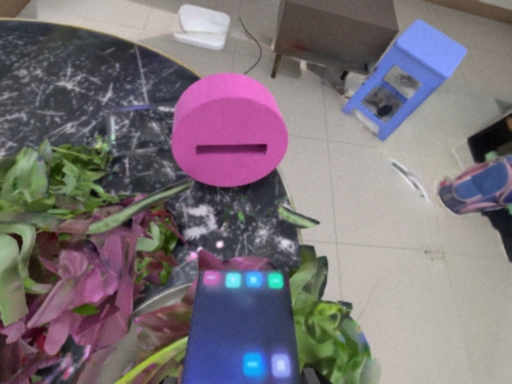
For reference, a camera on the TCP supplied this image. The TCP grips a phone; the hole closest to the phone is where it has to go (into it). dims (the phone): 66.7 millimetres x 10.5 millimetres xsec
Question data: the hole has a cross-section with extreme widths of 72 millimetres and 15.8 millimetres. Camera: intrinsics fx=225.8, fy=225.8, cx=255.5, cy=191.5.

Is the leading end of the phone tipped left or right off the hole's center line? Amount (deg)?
8.5 degrees right

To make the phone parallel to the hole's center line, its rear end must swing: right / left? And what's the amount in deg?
8.5 degrees right

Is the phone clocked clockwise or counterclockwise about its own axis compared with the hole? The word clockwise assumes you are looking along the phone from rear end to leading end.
Counterclockwise

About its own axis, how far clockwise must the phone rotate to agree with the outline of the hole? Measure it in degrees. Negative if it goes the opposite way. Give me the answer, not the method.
2.9

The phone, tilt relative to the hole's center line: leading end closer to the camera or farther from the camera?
Farther

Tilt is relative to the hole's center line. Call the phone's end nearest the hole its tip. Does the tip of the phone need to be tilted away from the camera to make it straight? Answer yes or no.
no

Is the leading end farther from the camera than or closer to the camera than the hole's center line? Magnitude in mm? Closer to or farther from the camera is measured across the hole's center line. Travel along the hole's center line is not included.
16.6 mm farther

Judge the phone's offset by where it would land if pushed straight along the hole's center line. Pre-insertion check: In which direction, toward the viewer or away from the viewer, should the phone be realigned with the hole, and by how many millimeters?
Toward the viewer, 16.6 mm

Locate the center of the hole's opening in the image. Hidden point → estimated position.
[232, 150]

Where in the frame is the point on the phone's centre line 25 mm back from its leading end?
[243, 307]

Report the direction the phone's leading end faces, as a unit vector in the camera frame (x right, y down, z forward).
[-0.02, -0.72, 0.69]

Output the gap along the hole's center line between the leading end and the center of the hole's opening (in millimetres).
117.9

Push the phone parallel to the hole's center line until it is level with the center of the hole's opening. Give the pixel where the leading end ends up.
[229, 162]
